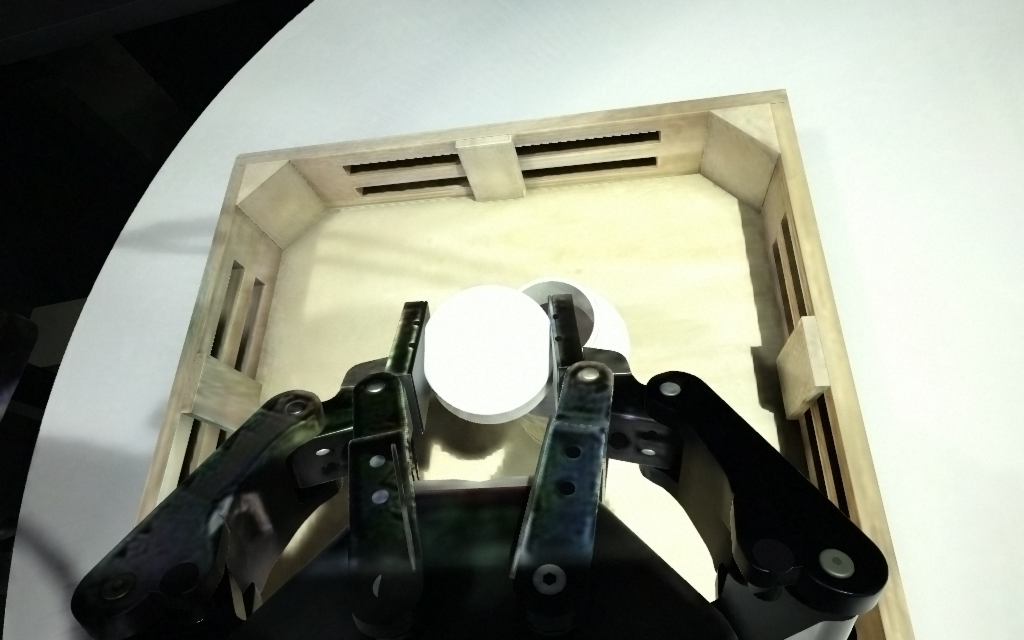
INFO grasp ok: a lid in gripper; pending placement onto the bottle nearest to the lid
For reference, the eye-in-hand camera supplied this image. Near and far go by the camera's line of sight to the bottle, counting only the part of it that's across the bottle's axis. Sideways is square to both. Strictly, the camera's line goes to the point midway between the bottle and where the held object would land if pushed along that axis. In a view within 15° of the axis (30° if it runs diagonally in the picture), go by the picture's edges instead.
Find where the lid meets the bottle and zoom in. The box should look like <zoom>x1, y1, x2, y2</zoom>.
<zoom>250, 260, 630, 640</zoom>
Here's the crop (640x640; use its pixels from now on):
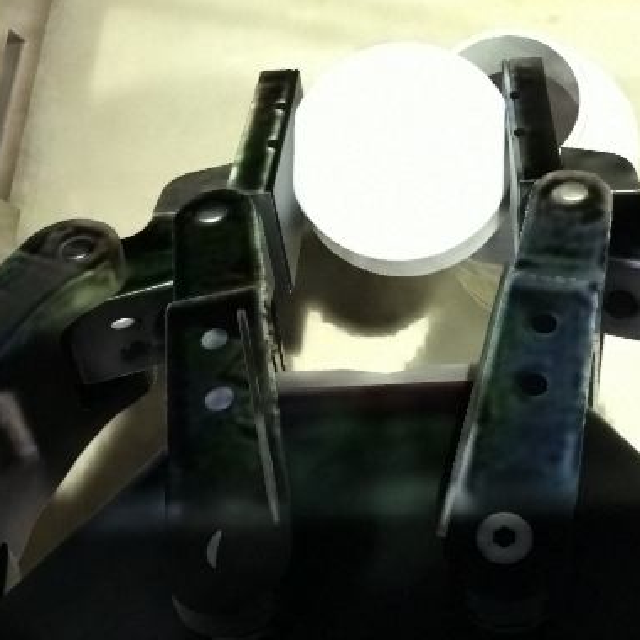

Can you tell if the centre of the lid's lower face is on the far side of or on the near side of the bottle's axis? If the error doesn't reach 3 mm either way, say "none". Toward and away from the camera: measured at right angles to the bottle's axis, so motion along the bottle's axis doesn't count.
near side

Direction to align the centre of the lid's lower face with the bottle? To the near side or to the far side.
far side

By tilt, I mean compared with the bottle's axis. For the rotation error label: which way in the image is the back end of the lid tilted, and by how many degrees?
Right, 6°

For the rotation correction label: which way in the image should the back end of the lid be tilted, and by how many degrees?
Left, 6°

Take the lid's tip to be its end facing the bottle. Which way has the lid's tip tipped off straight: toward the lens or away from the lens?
Away from the lens, by 6°.

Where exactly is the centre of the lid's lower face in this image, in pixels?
(406, 166)

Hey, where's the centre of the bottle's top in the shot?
(503, 100)

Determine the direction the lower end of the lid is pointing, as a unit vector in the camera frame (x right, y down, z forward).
[0.05, 0.37, 0.93]

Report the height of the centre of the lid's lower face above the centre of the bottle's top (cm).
2.22 cm

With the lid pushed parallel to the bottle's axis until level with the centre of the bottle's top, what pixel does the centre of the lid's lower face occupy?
(430, 205)
